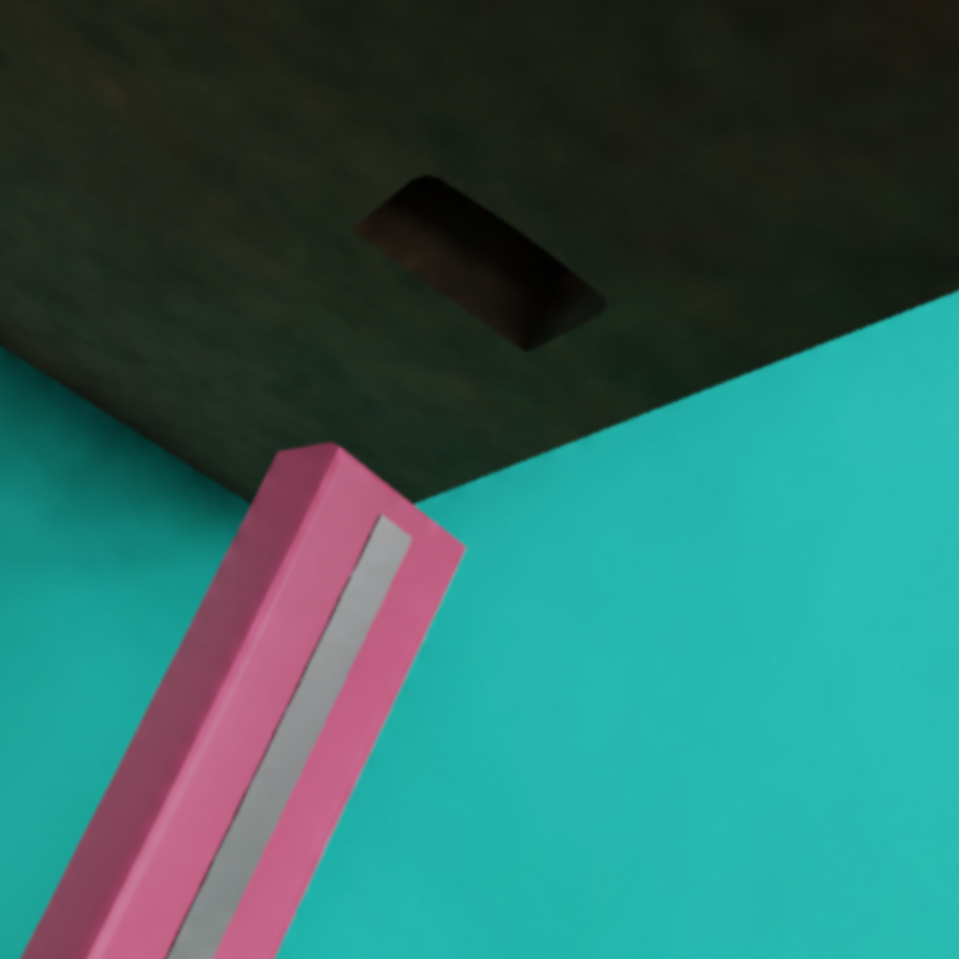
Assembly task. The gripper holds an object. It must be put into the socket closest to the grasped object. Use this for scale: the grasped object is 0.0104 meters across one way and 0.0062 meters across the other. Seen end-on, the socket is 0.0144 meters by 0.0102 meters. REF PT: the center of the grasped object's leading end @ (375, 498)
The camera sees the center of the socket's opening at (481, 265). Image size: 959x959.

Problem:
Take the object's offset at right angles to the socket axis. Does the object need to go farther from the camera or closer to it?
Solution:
Farther from the camera, by 5 mm.
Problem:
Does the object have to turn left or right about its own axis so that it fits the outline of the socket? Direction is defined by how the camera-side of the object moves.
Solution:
left
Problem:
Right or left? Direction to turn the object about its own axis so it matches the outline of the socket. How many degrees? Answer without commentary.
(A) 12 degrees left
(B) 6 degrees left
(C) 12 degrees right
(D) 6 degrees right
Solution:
A
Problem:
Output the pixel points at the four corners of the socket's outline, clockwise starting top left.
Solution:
(350, 229), (428, 166), (620, 304), (526, 352)
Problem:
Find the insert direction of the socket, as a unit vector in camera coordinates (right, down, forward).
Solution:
[0.45, -0.86, 0.25]
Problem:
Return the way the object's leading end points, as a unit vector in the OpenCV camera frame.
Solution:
[0.44, -0.87, 0.24]
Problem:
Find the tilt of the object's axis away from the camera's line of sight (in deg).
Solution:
68
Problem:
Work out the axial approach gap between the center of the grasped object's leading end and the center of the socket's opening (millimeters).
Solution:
19
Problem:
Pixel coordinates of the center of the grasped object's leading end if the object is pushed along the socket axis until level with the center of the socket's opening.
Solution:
(510, 224)
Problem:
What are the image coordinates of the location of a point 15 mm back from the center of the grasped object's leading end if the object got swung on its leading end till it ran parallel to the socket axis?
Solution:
(258, 736)
